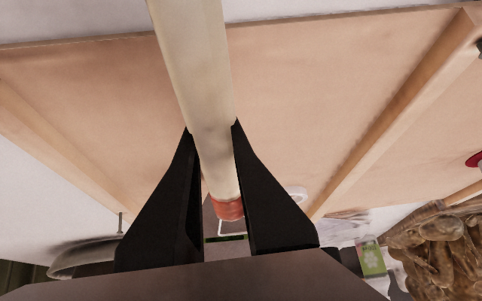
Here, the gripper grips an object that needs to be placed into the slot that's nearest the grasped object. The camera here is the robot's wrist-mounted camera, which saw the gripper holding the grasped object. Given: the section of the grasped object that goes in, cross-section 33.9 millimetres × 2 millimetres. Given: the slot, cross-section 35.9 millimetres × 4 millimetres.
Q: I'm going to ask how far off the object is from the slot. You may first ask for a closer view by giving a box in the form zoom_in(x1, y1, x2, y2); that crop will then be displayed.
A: zoom_in(170, 130, 290, 250)
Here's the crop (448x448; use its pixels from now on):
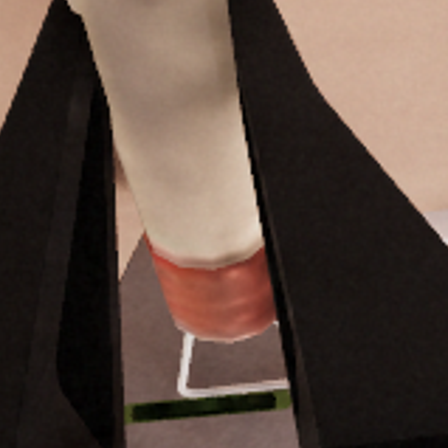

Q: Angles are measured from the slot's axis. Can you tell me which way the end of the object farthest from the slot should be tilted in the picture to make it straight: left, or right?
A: Right

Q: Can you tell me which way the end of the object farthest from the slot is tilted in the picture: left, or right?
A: Left
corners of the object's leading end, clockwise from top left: (189, 392), (309, 378), (310, 386), (189, 399)

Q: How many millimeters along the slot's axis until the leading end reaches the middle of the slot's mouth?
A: Can't tell exactly when looking along the axis: roughly 0 to 26 mm. A side view would settle it.

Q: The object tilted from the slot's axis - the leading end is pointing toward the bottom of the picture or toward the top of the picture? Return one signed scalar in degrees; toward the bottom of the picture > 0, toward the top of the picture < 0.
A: 8.4
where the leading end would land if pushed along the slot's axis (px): (250, 394)
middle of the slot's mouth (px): (203, 406)
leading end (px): (249, 389)
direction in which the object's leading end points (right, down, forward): [0.06, 0.57, 0.82]

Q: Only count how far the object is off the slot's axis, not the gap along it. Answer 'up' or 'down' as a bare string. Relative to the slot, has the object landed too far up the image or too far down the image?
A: up

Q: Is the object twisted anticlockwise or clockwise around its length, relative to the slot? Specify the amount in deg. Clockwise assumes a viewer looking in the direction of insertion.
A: 0.6 degrees anticlockwise
